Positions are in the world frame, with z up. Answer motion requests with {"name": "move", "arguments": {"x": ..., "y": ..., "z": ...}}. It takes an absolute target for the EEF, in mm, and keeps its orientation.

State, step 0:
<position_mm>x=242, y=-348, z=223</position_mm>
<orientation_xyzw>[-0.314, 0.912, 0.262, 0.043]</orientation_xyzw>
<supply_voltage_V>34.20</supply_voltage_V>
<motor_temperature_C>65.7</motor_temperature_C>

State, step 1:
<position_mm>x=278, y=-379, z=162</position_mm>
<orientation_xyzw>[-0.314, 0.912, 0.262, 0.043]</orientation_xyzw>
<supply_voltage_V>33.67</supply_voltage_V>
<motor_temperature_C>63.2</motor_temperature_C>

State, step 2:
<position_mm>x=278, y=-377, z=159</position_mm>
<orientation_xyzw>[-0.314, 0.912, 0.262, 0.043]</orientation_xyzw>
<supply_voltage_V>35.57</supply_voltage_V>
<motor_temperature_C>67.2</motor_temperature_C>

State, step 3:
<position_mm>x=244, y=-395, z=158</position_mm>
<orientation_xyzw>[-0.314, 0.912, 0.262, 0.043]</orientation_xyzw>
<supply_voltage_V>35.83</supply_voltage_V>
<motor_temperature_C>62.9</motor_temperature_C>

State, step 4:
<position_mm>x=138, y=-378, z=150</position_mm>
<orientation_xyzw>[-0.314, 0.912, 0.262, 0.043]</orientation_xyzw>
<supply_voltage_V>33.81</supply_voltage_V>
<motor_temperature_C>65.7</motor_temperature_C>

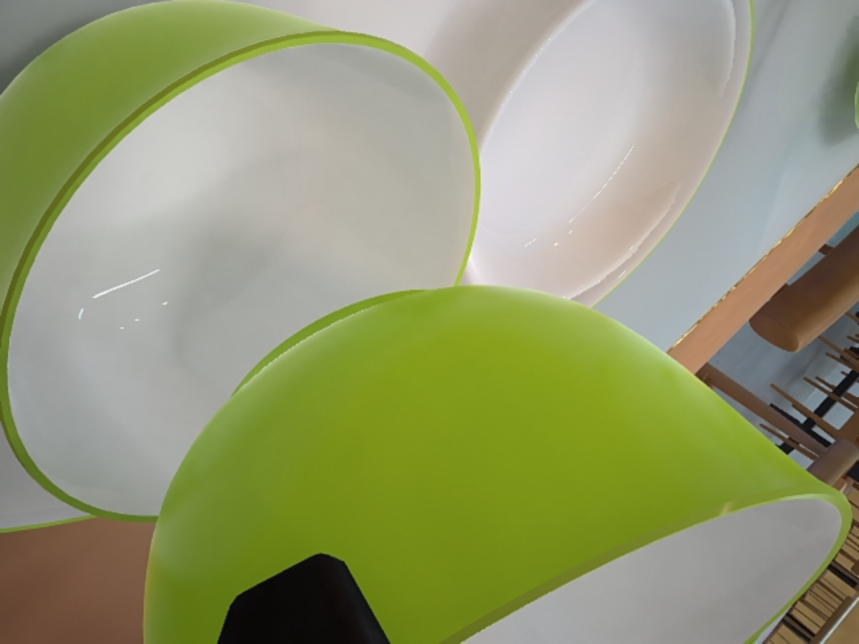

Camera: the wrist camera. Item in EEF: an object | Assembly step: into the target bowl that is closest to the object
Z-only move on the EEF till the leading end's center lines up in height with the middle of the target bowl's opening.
{"name": "move", "arguments": {"x": 138, "y": -378, "z": 123}}

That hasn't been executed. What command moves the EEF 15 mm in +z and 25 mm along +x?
{"name": "move", "arguments": {"x": 163, "y": -378, "z": 165}}
